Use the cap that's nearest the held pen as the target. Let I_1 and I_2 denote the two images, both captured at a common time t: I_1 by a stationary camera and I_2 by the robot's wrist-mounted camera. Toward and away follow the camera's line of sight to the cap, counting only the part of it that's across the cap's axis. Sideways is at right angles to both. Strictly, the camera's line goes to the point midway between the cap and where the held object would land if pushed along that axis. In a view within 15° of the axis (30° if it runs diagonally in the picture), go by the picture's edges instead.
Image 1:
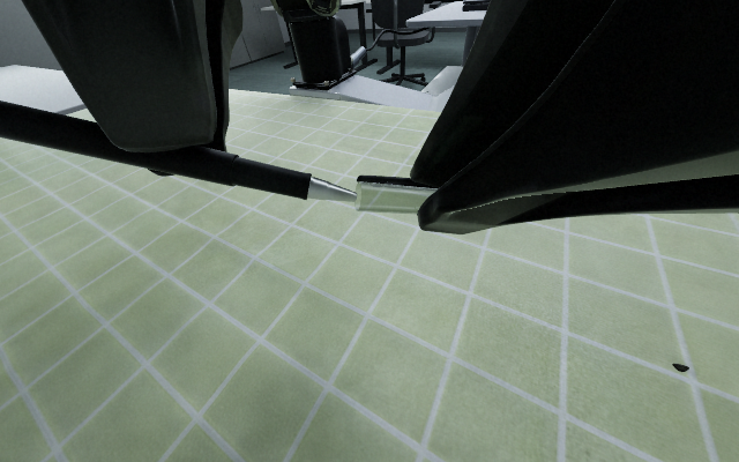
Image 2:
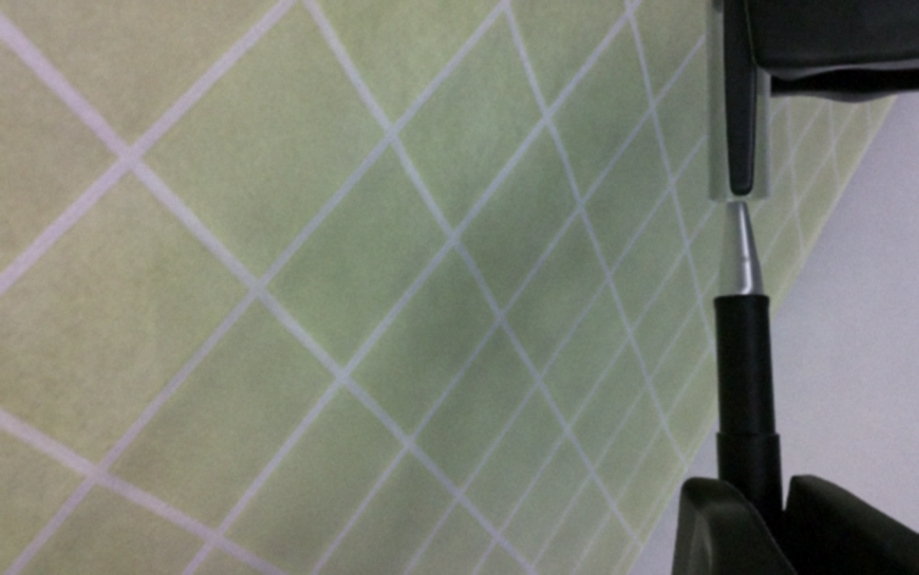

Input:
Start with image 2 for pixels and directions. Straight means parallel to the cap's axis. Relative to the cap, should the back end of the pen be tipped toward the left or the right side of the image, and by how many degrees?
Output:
Toward the left side, 2 degrees
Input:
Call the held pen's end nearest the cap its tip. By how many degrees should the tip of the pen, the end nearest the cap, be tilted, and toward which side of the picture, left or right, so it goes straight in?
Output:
2° to the right
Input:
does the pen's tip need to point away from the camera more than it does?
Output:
no
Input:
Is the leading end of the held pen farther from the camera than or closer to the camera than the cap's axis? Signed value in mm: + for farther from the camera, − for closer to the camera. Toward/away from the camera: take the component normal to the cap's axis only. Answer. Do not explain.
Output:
+0.2
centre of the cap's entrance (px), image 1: (357, 196)
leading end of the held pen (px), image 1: (356, 197)
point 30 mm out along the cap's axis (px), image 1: (259, 189)
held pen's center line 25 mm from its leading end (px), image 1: (277, 180)
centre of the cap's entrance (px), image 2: (738, 199)
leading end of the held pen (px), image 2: (736, 202)
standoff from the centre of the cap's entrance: 0.5 mm
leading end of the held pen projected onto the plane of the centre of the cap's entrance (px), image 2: (736, 200)
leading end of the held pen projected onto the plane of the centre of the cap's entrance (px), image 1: (357, 197)
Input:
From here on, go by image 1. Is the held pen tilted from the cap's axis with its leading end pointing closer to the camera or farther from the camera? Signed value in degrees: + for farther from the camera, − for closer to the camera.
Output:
-3
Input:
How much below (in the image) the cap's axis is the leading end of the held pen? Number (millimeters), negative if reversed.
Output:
+0.3
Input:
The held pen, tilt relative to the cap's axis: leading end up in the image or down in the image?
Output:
down
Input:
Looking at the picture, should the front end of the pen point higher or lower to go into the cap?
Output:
higher
